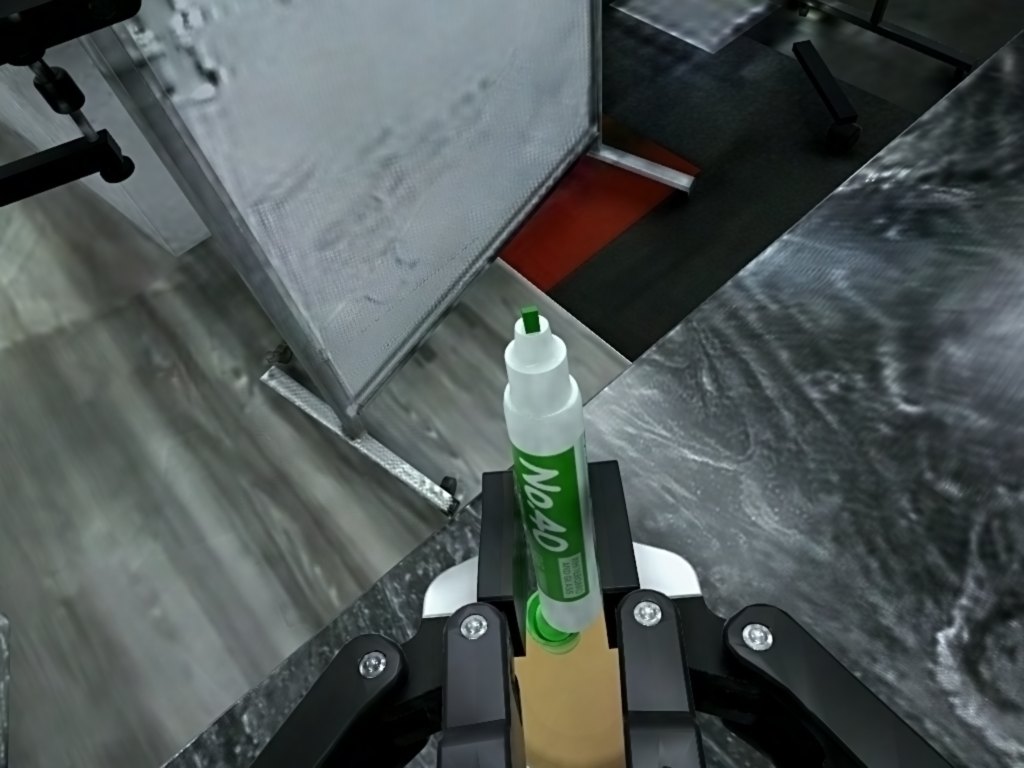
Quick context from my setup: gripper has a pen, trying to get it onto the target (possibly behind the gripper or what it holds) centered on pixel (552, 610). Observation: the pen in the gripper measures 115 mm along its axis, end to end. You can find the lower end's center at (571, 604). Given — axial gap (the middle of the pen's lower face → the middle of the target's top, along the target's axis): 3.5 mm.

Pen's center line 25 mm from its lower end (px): (564, 561)
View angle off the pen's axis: 27 deg
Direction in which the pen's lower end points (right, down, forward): [0.13, 0.70, 0.70]
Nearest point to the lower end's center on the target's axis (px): (551, 607)
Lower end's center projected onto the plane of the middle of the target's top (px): (571, 607)
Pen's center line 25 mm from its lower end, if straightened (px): (566, 580)

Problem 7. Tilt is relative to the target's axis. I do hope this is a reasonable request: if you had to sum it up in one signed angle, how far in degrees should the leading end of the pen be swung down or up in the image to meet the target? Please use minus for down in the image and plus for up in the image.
+13°

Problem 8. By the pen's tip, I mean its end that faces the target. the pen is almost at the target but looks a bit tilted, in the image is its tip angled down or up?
its tip is angled down.

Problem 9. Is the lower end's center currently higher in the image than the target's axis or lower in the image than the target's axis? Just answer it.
Higher

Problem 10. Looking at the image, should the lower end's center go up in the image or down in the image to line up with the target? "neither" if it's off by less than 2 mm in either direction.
neither

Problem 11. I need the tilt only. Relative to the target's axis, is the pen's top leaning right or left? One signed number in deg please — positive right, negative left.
-1

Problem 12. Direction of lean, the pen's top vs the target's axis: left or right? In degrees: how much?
1 deg left
